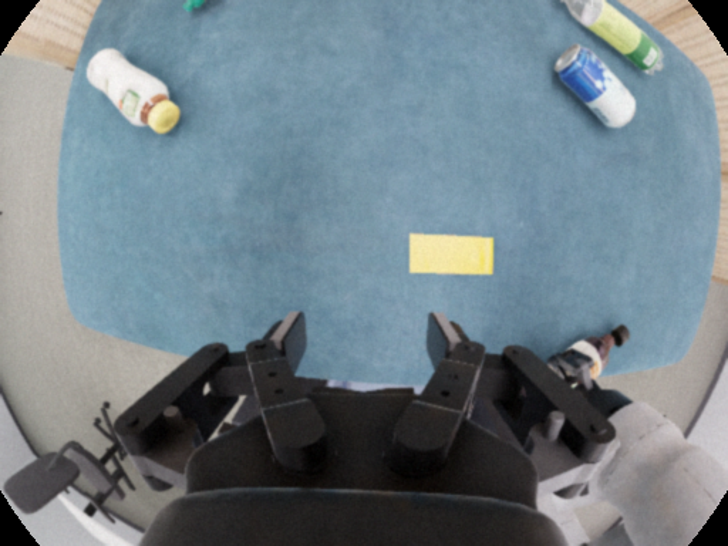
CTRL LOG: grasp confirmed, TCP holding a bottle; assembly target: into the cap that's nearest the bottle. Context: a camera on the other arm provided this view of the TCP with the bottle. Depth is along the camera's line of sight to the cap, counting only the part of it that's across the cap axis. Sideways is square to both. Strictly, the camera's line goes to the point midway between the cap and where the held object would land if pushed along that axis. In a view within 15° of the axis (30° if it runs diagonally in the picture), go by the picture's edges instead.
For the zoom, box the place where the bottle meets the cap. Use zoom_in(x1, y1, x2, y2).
zoom_in(530, 250, 680, 400)
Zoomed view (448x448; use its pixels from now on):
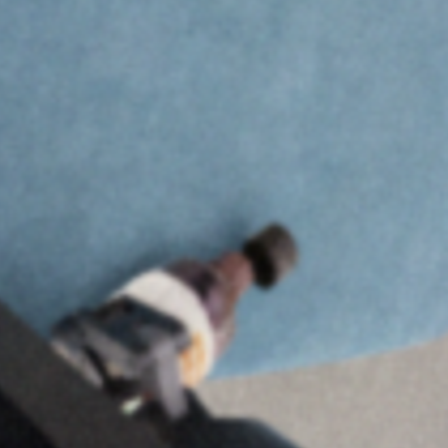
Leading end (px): (236, 268)
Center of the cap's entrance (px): (258, 264)
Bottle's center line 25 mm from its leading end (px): (209, 294)
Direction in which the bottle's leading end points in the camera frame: [0.91, -0.41, 0.06]
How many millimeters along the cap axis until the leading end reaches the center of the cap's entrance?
Unclear at this size: roughly 0 to 48 mm. A closer look would help.
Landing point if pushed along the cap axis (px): (251, 257)
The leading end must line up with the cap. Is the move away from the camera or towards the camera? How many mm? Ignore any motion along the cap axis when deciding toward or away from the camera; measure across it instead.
Unclear from this view: somewhere between 11.0 mm towards and 7.0 mm away. I'd look again from closer, or from another side.
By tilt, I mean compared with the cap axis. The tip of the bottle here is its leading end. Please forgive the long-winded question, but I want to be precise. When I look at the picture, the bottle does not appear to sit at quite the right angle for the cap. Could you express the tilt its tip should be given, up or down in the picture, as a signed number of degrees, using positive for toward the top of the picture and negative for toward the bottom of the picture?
-5°
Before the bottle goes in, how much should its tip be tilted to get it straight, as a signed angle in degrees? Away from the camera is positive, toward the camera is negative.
-8°
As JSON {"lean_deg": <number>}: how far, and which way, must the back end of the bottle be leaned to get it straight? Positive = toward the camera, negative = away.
{"lean_deg": -8}
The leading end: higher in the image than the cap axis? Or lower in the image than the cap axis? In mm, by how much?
Unclear from this view: probably between 13.0 mm higher and 2.0 mm higher. A closer look or another angle would help.
